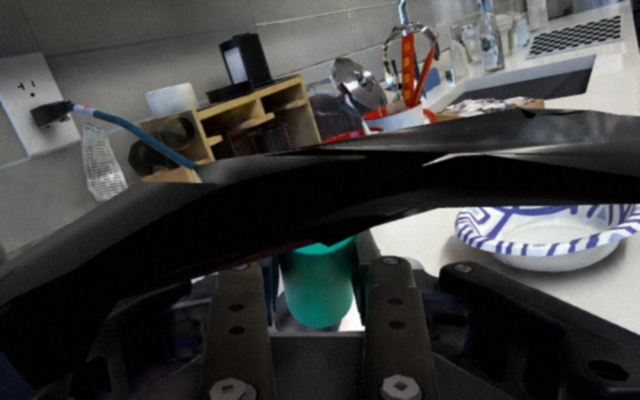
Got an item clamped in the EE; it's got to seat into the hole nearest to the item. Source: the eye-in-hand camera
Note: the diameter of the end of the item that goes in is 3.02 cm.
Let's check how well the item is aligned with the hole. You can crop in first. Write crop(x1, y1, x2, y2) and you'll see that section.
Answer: crop(210, 200, 390, 380)
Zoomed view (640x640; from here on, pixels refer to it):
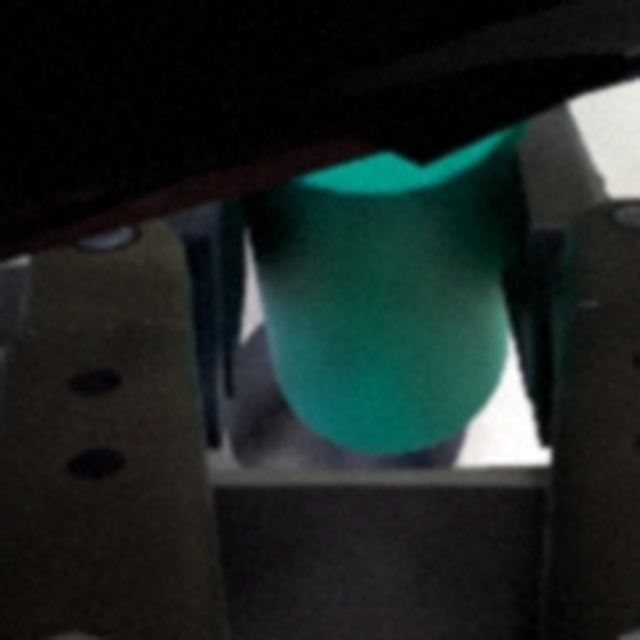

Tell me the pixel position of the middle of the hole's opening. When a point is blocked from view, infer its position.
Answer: (347, 402)

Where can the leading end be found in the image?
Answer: (390, 341)

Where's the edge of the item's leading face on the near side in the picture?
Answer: (373, 456)

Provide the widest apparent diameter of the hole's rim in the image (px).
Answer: 246 px

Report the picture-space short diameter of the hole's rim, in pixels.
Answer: 232 px

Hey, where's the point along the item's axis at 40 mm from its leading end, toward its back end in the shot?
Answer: (377, 173)

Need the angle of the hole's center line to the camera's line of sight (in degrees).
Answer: 23°

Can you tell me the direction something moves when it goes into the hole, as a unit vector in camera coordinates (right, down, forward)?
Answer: [-0.08, 0.61, 0.79]

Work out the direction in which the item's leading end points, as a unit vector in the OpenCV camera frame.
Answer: [0.03, 0.62, 0.78]

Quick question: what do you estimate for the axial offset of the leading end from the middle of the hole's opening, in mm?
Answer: 14.2 mm

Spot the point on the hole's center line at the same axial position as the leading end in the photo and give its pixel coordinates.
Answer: (353, 356)

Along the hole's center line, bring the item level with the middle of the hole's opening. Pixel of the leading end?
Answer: (382, 387)

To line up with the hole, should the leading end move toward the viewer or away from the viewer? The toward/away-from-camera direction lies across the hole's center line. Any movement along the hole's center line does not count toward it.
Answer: Toward

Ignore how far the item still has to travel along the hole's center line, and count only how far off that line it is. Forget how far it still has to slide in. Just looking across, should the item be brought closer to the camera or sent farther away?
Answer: closer

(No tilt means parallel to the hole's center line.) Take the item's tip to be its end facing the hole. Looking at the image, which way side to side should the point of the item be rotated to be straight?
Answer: Left

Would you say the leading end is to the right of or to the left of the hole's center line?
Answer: Right
